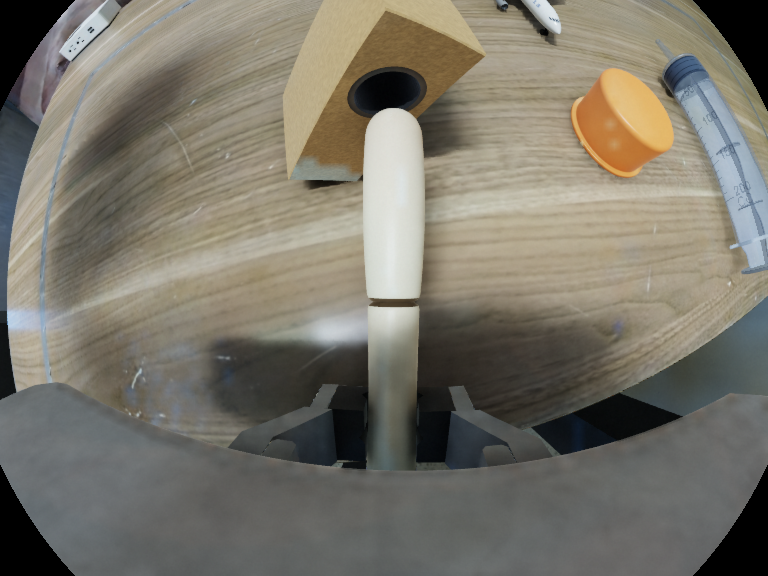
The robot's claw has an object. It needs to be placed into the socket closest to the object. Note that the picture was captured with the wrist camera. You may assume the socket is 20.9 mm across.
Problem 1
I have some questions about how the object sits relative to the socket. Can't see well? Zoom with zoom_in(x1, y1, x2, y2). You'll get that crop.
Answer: zoom_in(210, 50, 550, 390)
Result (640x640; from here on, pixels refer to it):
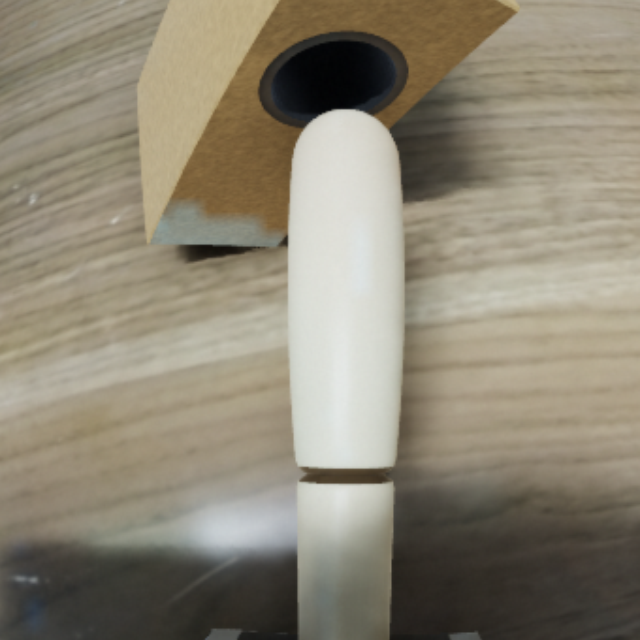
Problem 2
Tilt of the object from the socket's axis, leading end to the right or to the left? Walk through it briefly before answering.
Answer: Leading end at (345, 118)
50 mm back along its center line: (345, 433)
If it were straight, that would be at (421, 424)
The difference has a component of 77.5 px to the left
At about 7.35 px/mm, that's 77.5 / 7.35 = 10.5 mm
Its rear end leans asin(10.5 / 50) = 12° that way, so its leading end points to the right
Answer: Right
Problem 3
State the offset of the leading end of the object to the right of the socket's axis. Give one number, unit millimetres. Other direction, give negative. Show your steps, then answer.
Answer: Leading end at (345, 118), socket at (334, 84)
Gap along the axis ≈ 7.6 mm
Pushed straight in, it lands at (335, 85)
Its miss has a component of 1.3 px to the right
Scale that way ≈ 6.08 px/mm
Offset = 1.3 / 6.08 = 0.2 mm
Answer: 0.2
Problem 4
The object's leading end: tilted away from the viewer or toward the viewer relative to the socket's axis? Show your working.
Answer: If it were straight, the object would be seen about 52° from end-on
It's seen about 56° from end-on
Its rear end leans 56 - 52 = 4° away from the viewer, so its leading end points toward the viewer
Answer: Toward
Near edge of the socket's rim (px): (321, 43)
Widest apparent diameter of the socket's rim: 127 px
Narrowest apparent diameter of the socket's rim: 79 px
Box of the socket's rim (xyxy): [271, 40, 396, 122]
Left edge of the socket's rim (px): (273, 101)
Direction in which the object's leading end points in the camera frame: [0.01, -1.00, -0.01]
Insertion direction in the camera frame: [-0.19, -0.98, 0.08]
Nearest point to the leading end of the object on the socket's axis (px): (343, 117)
